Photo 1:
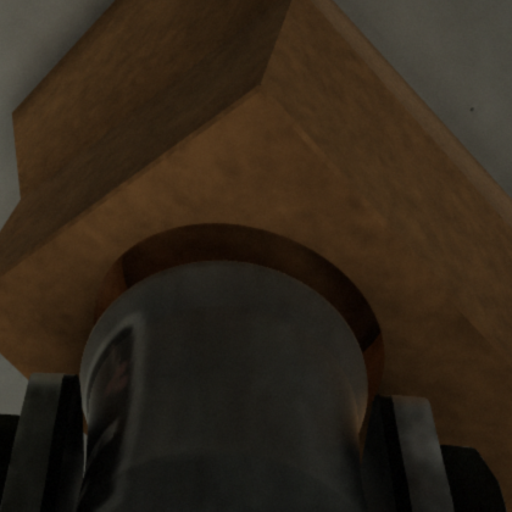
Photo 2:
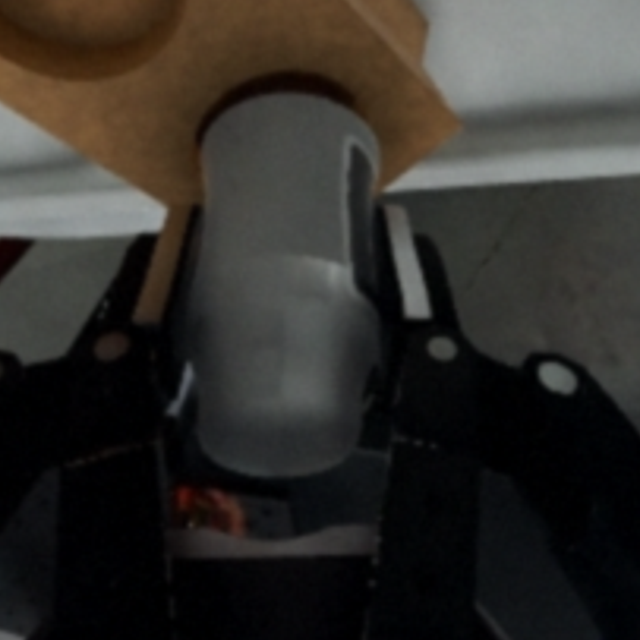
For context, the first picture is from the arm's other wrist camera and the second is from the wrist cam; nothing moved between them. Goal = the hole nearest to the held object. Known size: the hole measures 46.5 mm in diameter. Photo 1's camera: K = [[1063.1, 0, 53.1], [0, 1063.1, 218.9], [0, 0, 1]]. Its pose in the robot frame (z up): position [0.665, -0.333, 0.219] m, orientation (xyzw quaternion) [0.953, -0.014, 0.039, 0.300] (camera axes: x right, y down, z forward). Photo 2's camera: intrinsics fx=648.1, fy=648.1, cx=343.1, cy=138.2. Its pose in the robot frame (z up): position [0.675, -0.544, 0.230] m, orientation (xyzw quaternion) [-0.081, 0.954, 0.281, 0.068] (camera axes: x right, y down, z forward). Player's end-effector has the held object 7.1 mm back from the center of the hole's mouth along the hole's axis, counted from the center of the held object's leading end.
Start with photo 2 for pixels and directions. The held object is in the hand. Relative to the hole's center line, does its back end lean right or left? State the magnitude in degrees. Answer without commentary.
Left, 12.6°

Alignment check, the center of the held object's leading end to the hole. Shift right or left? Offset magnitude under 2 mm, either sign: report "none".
none

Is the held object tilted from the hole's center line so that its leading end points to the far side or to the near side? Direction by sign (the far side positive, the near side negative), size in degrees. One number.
-7.3

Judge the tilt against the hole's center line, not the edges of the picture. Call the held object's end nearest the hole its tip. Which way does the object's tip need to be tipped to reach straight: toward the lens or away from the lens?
Away from the lens, by 7.3°.
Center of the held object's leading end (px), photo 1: (220, 383)
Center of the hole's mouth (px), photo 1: (233, 344)
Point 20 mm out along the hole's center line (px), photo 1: (207, 432)
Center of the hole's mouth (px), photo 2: (284, 150)
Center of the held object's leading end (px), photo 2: (291, 158)
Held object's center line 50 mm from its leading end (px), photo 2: (283, 343)
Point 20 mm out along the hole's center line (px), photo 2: (297, 198)
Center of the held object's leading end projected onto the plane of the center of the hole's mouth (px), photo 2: (286, 142)
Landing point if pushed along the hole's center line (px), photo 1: (229, 354)
